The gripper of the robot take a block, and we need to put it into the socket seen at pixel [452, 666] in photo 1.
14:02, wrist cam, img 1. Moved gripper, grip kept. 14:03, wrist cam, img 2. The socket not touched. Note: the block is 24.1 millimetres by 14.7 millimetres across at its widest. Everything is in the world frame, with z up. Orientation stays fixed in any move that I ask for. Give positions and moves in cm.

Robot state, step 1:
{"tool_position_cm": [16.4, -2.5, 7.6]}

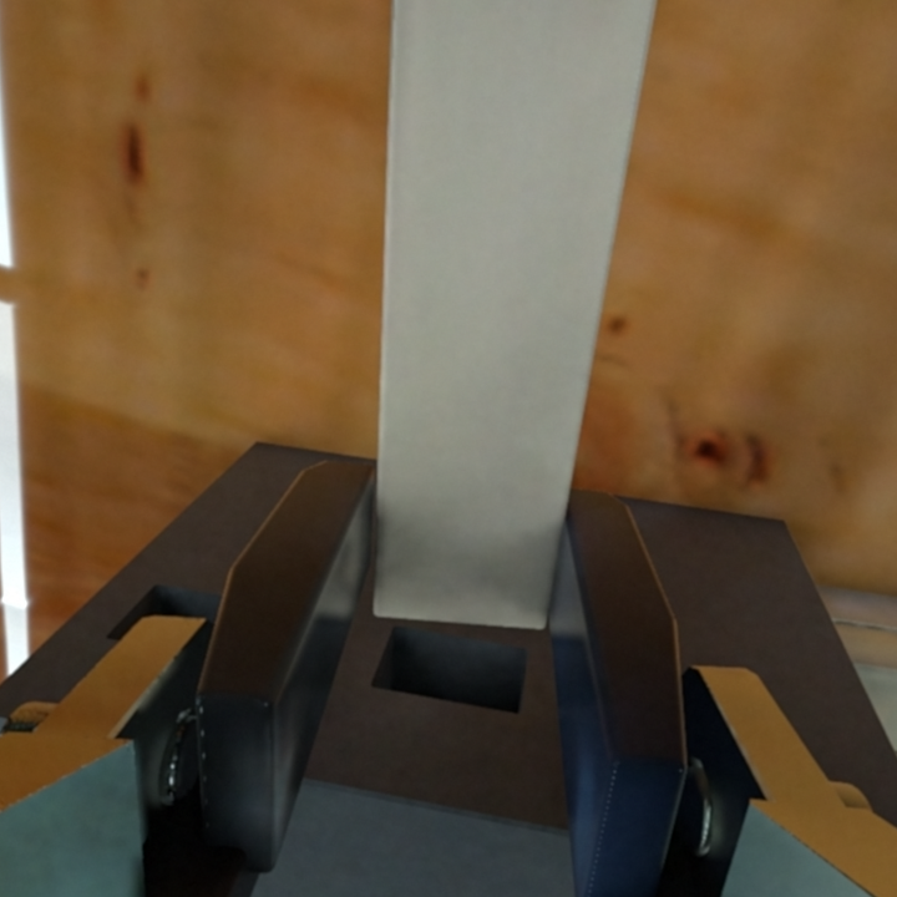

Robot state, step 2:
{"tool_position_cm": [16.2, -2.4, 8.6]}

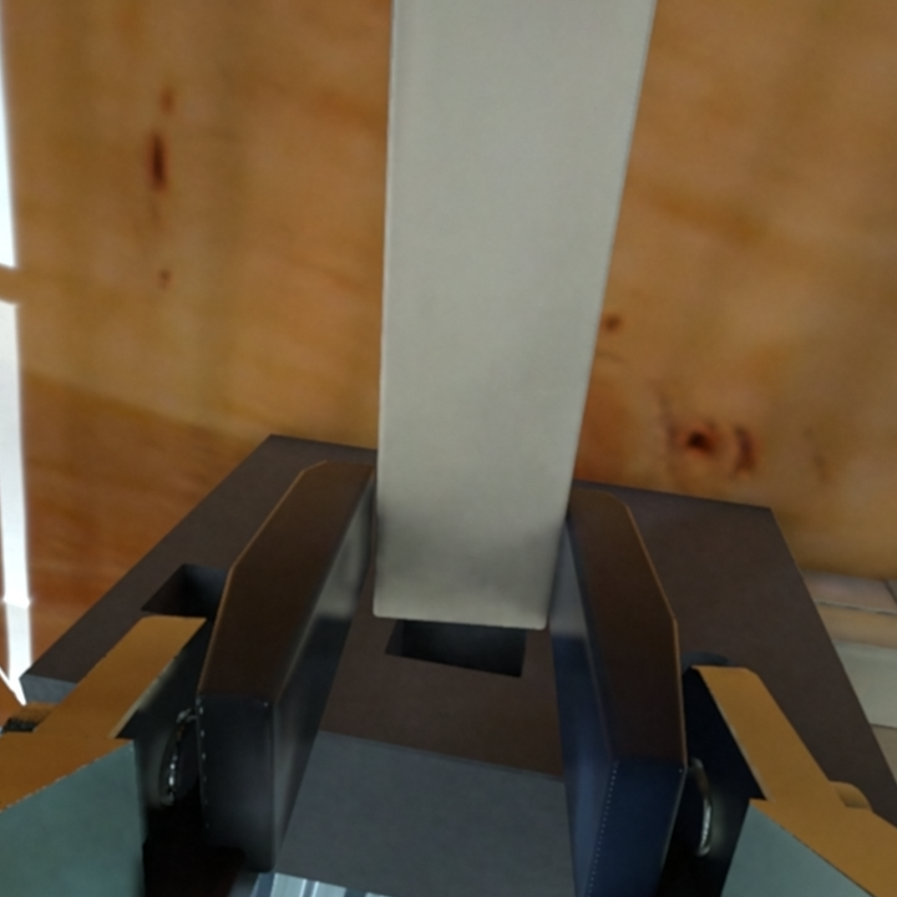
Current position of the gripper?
[16.2, -2.4, 8.6]
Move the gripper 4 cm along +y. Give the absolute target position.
[16.2, 1.6, 8.6]
